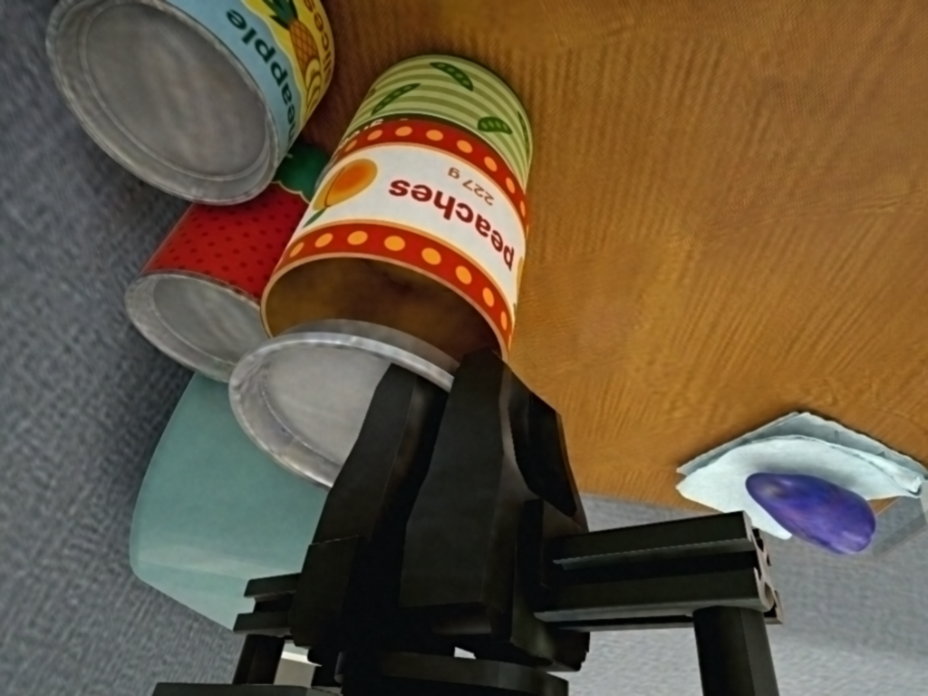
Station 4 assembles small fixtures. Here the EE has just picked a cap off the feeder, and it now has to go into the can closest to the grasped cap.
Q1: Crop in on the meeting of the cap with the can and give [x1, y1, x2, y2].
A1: [90, 60, 610, 580]
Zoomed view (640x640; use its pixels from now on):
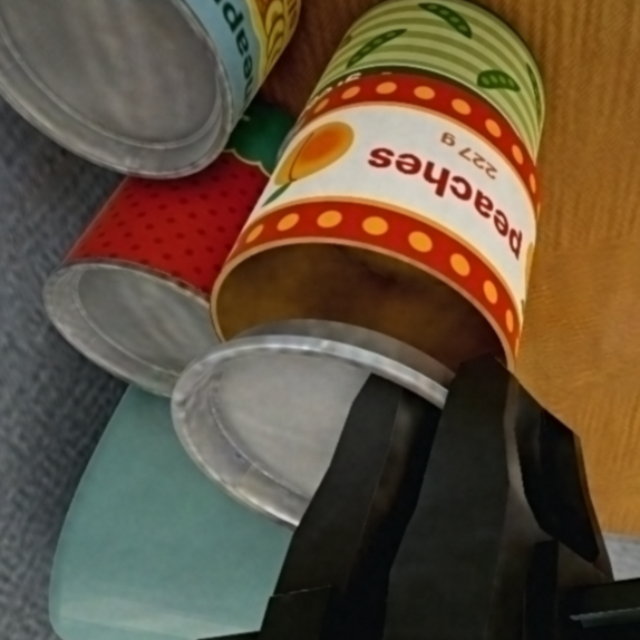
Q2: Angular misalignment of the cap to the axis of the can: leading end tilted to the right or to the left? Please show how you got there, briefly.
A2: Leading end at (355, 430)
10 mm back along its center line: (338, 472)
If it were straight, that would be at (340, 475)
The difference has a component of 3.2 px to the left
At about 5.33 px/mm, that's 3.2 / 5.33 = 0.6 mm
Its back end leans asin(0.6 / 10) = 3° that way, so its leading end points to the right
Answer: Right
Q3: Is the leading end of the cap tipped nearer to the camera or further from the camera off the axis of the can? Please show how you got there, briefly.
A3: Leading end at (355, 430)
10 mm back along its center line: (338, 472)
If it were straight, that would be at (340, 475)
The difference has a component of 1.9 px nearer to the camera
At about 2.3 px/mm, that's 1.9 / 2.3 = 0.8 mm
Its back end leans asin(0.8 / 10) = 5° that way, so its leading end points further from the camera
Answer: Further
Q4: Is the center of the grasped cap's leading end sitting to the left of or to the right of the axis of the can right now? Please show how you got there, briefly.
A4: Leading end at (355, 430), can at (361, 352)
Gap along the axis ≈ 18.5 mm
Pushed straight in, it lands at (378, 357)
Its miss has a component of 17.7 px to the right
Scale that way ≈ 4.72 px/mm
Offset = 17.7 / 4.72 = 3.8 mm
Answer: Right
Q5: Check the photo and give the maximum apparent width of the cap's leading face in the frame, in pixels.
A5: 309 px
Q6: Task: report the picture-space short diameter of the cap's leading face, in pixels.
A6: 174 px
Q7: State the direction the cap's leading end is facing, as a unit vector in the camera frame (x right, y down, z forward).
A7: [0.21, -0.71, 0.67]
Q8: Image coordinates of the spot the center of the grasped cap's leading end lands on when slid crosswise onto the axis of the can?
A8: (336, 425)
